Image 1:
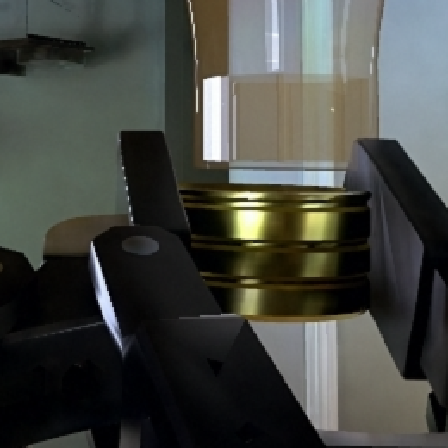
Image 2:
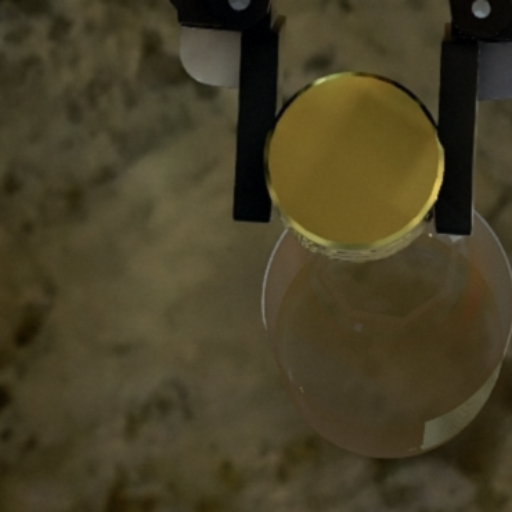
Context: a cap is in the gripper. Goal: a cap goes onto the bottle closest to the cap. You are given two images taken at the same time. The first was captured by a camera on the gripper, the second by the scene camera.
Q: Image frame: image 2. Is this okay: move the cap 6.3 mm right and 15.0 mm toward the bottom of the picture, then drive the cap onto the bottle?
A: Yes. It's already straight, so go ahead.
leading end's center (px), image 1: (261, 187)
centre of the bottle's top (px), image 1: (285, 168)
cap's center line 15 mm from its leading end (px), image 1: (260, 282)
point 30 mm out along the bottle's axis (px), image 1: (286, 342)
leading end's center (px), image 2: (356, 175)
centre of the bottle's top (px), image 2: (388, 253)
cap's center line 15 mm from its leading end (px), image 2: (354, 162)
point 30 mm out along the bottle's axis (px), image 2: (388, 231)
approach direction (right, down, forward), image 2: [0.04, 0.11, 0.99]
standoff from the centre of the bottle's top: 2.8 mm
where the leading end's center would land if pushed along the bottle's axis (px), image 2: (356, 177)
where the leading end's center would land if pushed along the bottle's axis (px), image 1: (261, 169)
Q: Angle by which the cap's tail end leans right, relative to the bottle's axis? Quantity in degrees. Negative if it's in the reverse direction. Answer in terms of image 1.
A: -1
